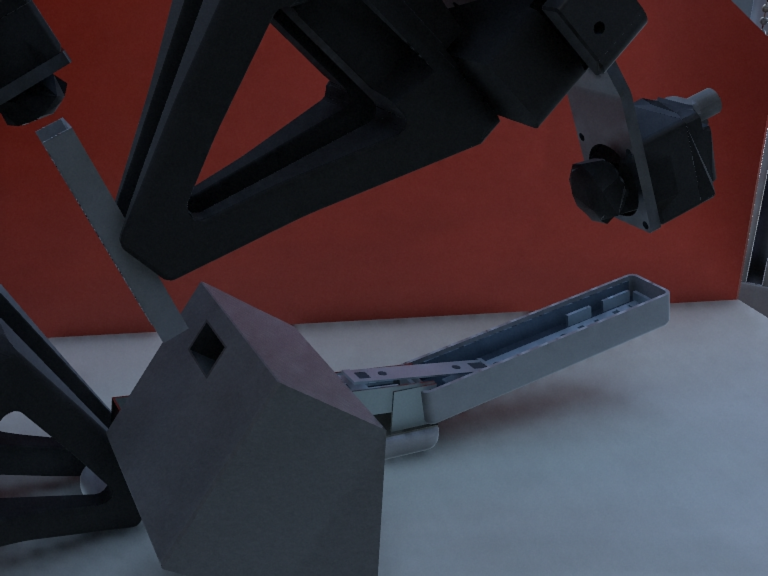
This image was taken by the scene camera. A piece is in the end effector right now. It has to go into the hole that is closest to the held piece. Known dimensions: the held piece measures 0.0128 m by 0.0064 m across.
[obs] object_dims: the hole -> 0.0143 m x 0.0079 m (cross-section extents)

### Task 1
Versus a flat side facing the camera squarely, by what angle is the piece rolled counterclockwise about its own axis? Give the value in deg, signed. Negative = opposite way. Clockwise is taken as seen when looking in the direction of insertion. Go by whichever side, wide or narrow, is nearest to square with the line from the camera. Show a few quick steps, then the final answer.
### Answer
Across its leading end, its midline runs from (156, 333) to (181, 318)
Square to the camera, that would run from (156, 333) to (181, 319)
So it's rolled about 2° counterclockwise
Answer: 2

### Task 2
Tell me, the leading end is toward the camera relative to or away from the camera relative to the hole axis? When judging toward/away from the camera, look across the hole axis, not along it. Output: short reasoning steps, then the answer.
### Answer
Leading end at (169, 326), hole at (206, 348)
Gap along the axis ≈ 12.1 mm
Pushed straight in, it lands at (212, 345)
Its miss has a component of 4.2 px toward the camera
Scale that way ≈ 1.95 px/mm
Offset = 4.2 / 1.95 = 2.2 mm
Answer: toward

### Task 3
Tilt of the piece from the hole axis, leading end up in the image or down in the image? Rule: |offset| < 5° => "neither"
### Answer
down

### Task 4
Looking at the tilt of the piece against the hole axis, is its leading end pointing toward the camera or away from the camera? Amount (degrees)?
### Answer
4° away
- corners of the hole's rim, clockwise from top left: (206, 322), (224, 347), (206, 375), (189, 349)
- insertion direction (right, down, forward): [0.72, 0.40, 0.57]
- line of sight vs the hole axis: 63°
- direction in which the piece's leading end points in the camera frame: [0.36, 0.80, 0.47]
